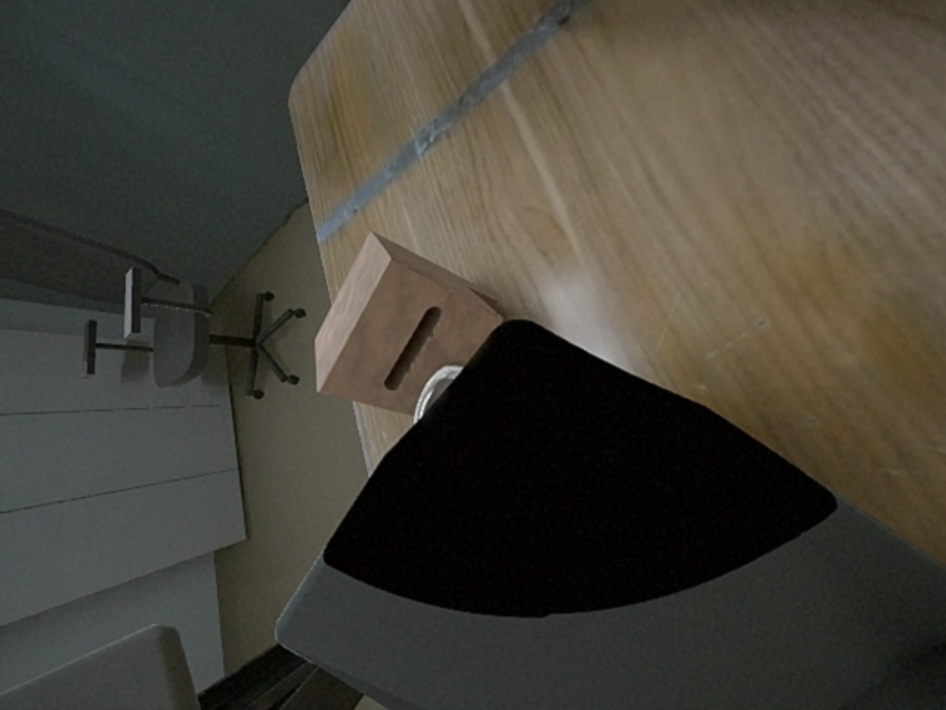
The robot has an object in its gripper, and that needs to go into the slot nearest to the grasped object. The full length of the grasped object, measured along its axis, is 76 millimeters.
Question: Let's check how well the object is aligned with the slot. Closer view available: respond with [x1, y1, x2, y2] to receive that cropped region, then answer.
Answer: [330, 260, 520, 450]
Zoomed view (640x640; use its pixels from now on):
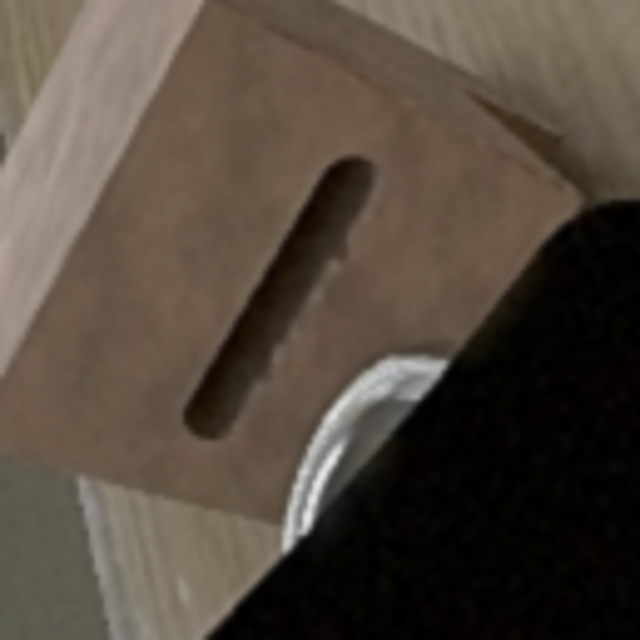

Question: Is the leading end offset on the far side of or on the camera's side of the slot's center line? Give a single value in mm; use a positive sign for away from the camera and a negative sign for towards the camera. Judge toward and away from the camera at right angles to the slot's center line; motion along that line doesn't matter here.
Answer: 4

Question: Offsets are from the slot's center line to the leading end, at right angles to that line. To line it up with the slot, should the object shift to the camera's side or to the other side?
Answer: the camera's side

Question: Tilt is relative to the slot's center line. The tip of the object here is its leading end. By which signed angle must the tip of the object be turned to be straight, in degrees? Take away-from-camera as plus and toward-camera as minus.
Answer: +7°

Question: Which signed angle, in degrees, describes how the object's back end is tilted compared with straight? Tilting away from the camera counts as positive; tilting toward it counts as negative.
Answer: +7°
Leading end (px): (342, 412)
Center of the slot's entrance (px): (281, 304)
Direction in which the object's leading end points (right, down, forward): [-0.47, -0.56, 0.68]
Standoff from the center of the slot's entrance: 19 mm
